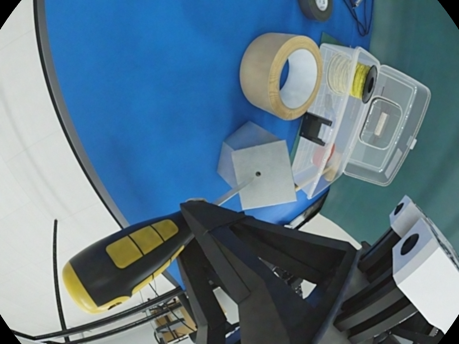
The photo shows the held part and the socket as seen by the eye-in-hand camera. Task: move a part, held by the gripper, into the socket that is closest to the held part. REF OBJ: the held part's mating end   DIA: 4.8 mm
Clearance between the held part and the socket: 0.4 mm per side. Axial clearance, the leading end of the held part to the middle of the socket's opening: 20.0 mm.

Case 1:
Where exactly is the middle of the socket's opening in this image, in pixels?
(258, 173)
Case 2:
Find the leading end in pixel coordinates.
(253, 177)
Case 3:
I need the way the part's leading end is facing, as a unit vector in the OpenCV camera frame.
[0.50, -0.25, 0.83]
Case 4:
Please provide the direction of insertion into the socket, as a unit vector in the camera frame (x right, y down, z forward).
[0.28, -0.07, 0.96]
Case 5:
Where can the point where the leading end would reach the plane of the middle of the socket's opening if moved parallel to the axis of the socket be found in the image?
(256, 175)
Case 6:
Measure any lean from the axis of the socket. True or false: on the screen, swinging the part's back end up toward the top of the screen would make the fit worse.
False
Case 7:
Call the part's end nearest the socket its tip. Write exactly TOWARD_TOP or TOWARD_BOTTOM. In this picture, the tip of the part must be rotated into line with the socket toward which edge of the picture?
TOWARD_BOTTOM
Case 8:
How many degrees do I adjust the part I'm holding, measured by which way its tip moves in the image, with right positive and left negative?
-14°
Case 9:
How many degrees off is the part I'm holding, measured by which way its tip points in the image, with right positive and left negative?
14°
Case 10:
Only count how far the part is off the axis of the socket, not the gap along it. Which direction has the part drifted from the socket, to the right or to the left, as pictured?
It has drifted to the left.
